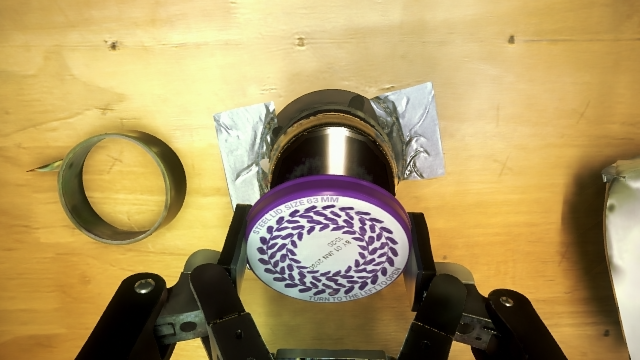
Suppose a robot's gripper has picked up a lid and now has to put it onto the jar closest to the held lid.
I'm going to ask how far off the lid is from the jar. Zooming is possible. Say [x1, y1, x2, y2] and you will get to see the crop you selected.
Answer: [180, 20, 520, 360]
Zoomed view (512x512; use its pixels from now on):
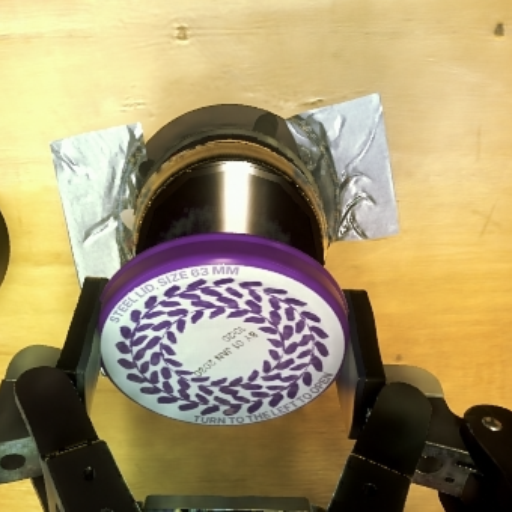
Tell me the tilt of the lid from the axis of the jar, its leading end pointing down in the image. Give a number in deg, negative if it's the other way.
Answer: -32
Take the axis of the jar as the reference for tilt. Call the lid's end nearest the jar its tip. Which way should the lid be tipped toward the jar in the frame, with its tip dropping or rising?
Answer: dropping
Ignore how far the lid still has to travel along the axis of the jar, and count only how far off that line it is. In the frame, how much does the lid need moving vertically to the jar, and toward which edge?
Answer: 12 mm, toward the top edge
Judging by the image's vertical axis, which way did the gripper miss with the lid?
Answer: Down
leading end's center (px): [222, 326]
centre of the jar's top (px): [230, 256]
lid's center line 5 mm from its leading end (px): [222, 341]
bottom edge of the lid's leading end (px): [221, 402]
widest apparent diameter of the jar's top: 189 px
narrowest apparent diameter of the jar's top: 182 px
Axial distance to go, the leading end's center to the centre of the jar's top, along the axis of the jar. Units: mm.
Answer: Hard to tell when looking along the axis: about 21 to 44 mm. A look from the side would settle it.
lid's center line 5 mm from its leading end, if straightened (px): [222, 331]
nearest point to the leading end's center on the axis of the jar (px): [230, 281]
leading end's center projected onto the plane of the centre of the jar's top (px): [222, 294]
